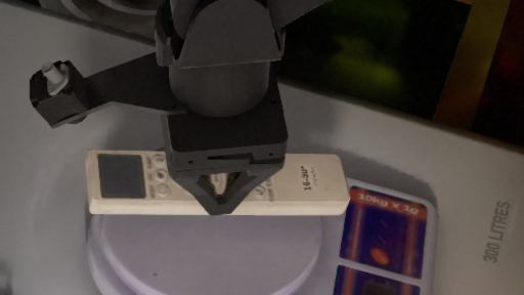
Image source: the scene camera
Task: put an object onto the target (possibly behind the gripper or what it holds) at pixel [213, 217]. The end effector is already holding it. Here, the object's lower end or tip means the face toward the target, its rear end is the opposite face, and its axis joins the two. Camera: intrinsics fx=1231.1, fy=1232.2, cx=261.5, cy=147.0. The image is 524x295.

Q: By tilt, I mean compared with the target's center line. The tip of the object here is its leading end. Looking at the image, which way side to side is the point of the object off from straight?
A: Left
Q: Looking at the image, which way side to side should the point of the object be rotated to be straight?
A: Right
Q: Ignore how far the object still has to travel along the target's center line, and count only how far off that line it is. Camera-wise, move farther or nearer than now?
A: Farther
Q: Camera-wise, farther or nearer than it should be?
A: Nearer
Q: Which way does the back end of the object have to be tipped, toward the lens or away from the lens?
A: Away from the lens
